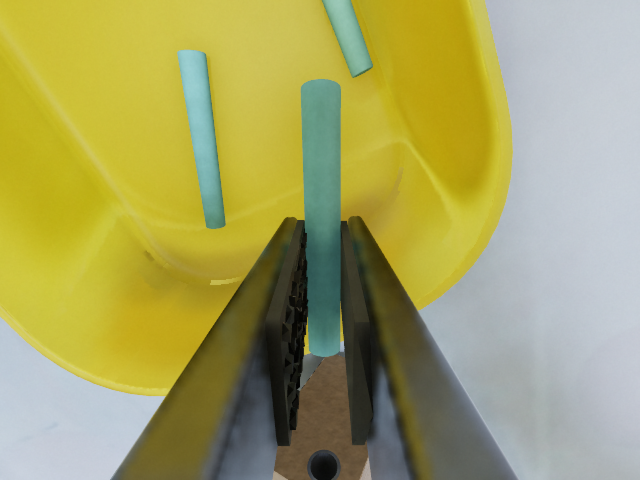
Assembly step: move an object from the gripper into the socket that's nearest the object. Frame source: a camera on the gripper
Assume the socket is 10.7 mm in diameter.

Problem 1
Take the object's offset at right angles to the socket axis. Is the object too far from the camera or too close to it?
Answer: Too close to the camera, by 8.7 mm.
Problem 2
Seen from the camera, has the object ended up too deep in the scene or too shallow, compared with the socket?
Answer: Too shallow
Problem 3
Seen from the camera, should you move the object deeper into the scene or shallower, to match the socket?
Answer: Deeper
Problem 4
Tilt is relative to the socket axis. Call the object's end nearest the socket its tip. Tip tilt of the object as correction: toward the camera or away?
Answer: As correction, the tip should be tilted 15° away from the camera.
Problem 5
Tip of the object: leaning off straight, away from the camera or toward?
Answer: Toward
